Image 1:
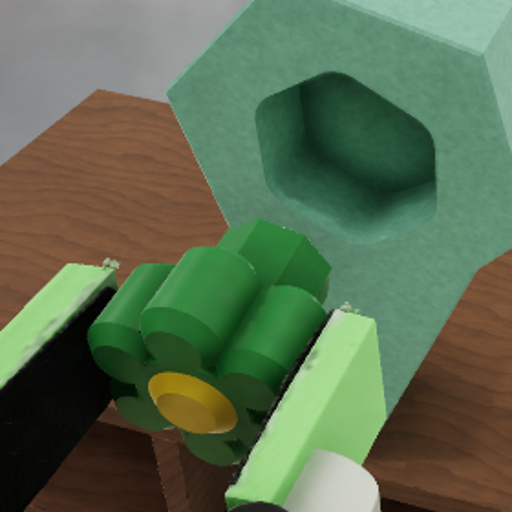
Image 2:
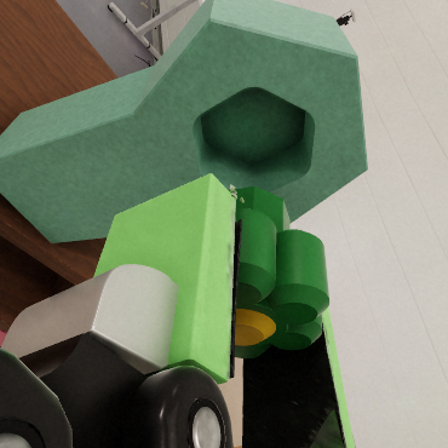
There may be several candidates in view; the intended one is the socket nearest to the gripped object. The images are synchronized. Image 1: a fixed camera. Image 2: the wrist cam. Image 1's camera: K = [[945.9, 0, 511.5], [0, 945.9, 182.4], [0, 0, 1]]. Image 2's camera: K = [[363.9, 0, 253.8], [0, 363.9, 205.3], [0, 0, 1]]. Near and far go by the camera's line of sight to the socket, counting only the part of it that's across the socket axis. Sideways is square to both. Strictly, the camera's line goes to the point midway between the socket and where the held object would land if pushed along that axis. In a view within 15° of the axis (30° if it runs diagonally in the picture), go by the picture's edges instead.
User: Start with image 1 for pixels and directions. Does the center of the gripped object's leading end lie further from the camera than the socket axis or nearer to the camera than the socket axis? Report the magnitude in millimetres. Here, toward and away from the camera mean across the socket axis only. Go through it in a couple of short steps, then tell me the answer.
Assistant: Image 1: leading end at (278, 262), socket at (346, 163)
Image 2: leading end at (250, 214), socket at (254, 148)
Let g be the gap along the axis, d the offset away from image 1's camera, and s the offset to the right in image 1
s ≈ 0.5 mm
In image 1 it looks 21.7 mm out along the axis: 0.66 g + 0.75 d = 21.7
In image 2 it looks -1.9 mm across the axis (right is positive): -1.0 d - 0.08 s = -1.9
Solving: g = 30.8 mm, d = 1.9 mm
Final answer: Further, 1.9 mm
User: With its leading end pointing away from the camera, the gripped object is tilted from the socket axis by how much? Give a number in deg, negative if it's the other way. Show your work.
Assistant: Leading end at (278, 262)
30 mm back along its center line: (198, 393)
If it were straight, that would be at (194, 380)
The difference has a component of 9.1 px further from the camera
At about 3.73 px/mm, that's 9.1 / 3.73 = 2.4 mm
Its back end leans asin(2.4 / 30) = 5° that way, so its leading end points nearer to the camera
Final answer: -5
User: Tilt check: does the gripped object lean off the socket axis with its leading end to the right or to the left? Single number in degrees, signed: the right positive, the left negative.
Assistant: -3
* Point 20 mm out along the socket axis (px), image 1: (305, 219)
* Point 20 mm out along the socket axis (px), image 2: (256, 187)
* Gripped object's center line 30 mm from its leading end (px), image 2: (241, 317)
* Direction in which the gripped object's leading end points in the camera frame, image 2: [0.06, -0.72, 0.69]
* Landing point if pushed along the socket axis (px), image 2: (248, 149)
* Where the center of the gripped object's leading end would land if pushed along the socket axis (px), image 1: (344, 170)
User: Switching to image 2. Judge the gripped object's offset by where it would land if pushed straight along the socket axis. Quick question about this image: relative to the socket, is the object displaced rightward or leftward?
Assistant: It's displaced leftward.
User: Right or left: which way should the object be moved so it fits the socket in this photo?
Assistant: right
